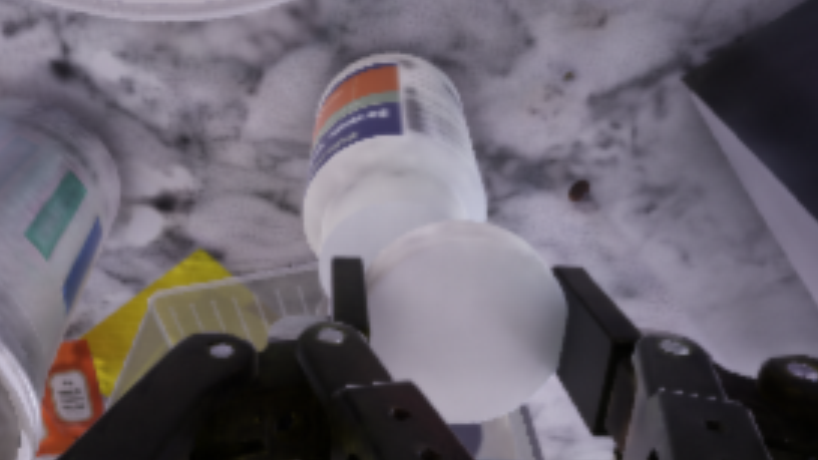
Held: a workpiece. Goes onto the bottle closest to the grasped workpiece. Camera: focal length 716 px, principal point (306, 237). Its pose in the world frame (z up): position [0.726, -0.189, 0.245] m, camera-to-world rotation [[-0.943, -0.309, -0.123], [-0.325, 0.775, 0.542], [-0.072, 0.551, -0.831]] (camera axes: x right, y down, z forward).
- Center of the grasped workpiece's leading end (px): (453, 313)
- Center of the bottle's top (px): (396, 269)
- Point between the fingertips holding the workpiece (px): (450, 295)
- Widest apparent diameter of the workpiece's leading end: 204 px
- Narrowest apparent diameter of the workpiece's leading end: 177 px
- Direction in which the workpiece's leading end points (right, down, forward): [0.04, -0.37, 0.93]
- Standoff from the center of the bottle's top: 20.5 mm
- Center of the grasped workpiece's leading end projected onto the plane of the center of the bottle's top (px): (445, 262)
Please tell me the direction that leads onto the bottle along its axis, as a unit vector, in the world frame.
[0.00, 0.00, -1.00]
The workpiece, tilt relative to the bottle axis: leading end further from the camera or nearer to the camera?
Further
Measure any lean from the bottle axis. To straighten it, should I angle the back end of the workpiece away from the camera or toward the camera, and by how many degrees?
Away from the camera, 11.2 degrees
